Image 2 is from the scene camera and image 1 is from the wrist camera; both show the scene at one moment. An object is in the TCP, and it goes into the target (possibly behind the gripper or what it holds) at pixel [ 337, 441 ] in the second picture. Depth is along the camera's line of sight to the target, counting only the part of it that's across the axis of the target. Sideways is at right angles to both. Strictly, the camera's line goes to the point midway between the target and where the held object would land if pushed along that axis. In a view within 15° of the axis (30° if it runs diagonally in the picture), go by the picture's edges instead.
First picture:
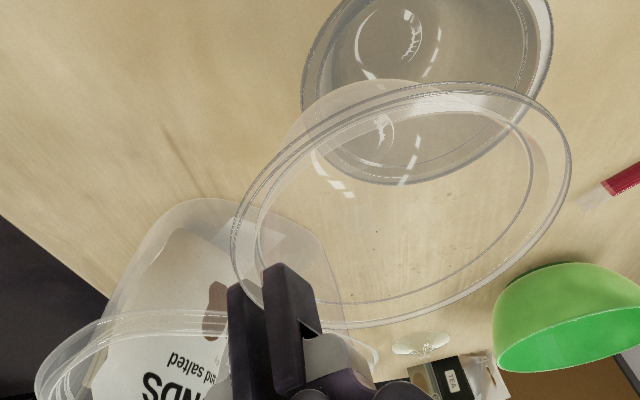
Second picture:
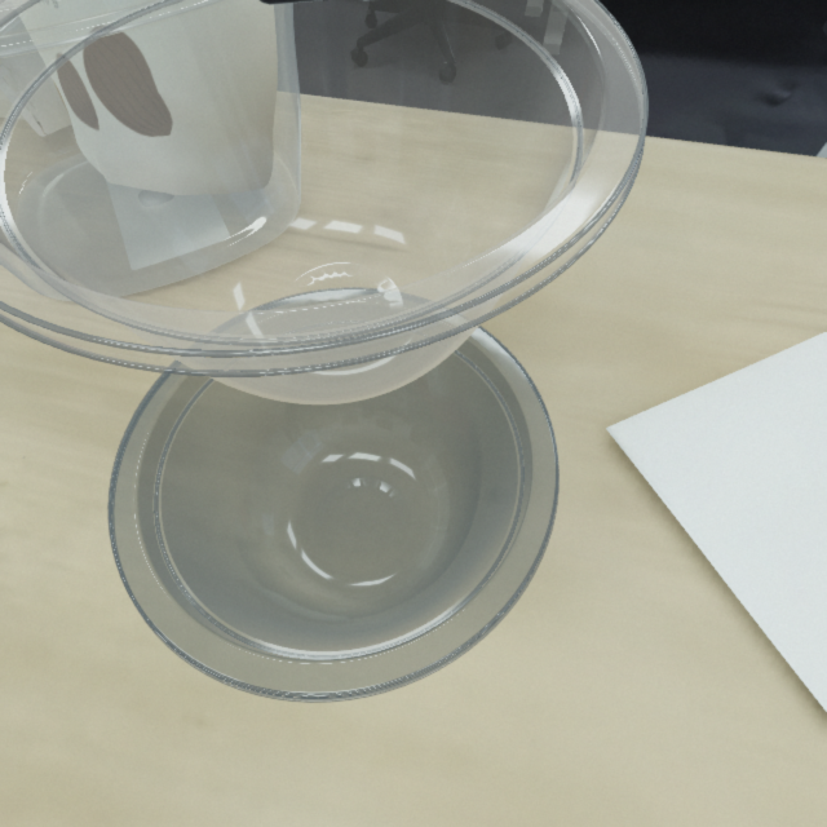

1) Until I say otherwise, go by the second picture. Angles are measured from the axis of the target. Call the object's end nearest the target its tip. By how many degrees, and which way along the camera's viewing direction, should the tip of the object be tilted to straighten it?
5° toward the camera

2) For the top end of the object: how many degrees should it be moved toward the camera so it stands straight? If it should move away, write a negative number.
-5°

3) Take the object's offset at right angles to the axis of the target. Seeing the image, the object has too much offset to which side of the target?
The right

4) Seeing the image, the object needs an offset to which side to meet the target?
The left

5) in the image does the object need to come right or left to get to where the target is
left

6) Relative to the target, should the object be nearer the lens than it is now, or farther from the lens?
Nearer

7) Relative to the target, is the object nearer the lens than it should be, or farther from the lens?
Farther
